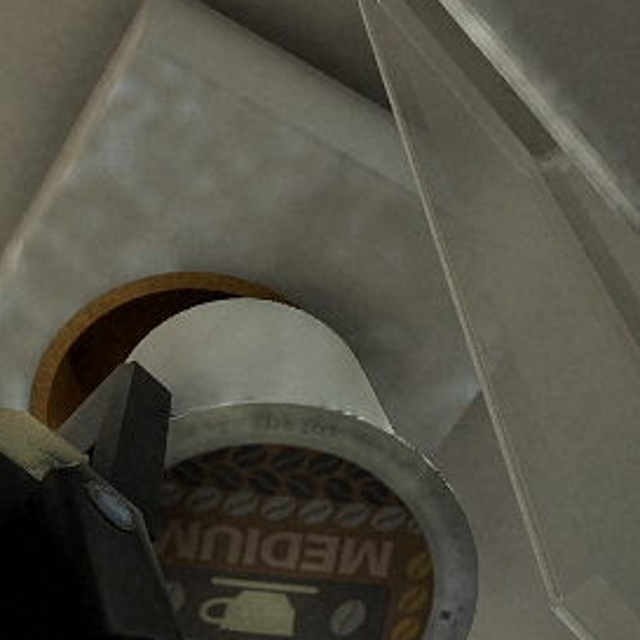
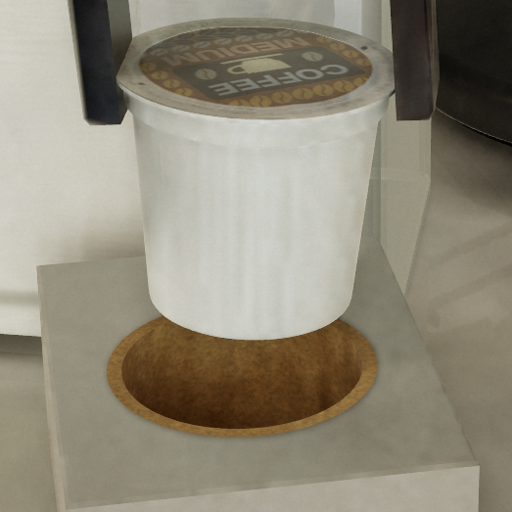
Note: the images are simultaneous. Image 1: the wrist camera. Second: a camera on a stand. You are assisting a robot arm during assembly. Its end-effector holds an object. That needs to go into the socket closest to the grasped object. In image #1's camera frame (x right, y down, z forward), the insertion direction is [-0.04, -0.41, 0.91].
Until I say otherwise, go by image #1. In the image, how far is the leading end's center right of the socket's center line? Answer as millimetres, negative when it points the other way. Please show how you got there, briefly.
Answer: Leading end at (240, 414), socket at (194, 422)
Gap along the axis ≈ 9.1 mm
Pushed straight in, it lands at (241, 385)
Its miss has a component of 45.5 px right
Scale that way ≈ 6.81 px/mm
Offset = 45.5 / 6.81 = 6.7 mm
Answer: 6.7
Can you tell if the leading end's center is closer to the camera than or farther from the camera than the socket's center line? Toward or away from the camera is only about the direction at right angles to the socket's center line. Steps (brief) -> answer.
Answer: Image #1: leading end at (240, 414), socket at (194, 422)
Image #2: leading end at (250, 296), socket at (242, 365)
Let g be the gap along the axis, d the offset away from image #1's camera, and s the offset to the right in image #1
s ≈ 6.7 mm
In image #1 it looks -1.5 mm out along the axis: 0.48 g + 0.88 d - 0.03 s = -1.5
In image #2 it looks 12.4 mm out along the axis: 0.86 g - 0.41 d + 0.29 s = 12.4
Solving: g = 9.1 mm, d = -6.4 mm
Answer: Closer
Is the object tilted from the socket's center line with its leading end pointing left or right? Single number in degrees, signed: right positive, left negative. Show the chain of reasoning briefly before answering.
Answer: Leading end at (240, 414)
30 mm back along its center line: (253, 528)
If it were straight, that would be at (239, 529)
The difference has a component of 14.1 px right
At about 8.12 px/mm, that's 14.1 / 8.12 = 1.7 mm
Its tail end leans asin(1.7 / 30) = 3° that way, so its leading end points left
Answer: -3
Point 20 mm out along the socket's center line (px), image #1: (189, 492)
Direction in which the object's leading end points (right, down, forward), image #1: [-0.10, -0.41, 0.91]
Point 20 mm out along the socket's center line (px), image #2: (239, 266)
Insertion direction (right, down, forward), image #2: [0.00, 0.91, 0.42]
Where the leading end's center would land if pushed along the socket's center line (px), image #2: (251, 339)
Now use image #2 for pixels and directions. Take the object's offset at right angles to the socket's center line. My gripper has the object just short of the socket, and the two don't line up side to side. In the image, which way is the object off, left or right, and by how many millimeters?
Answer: Right, 1.8 mm
